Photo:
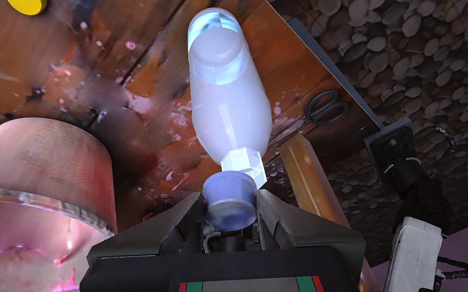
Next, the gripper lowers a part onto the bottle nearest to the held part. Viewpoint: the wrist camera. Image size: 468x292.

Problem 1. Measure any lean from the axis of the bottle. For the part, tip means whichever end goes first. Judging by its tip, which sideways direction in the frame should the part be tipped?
Left
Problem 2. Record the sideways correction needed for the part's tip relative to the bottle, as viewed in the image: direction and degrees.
Left, 5.4°
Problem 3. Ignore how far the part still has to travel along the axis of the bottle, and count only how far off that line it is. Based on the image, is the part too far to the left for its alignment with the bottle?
Yes
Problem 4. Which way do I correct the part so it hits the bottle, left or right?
right
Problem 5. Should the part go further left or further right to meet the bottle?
right
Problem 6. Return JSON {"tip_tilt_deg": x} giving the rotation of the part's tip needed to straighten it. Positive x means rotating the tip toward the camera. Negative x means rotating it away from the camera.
{"tip_tilt_deg": 4.7}
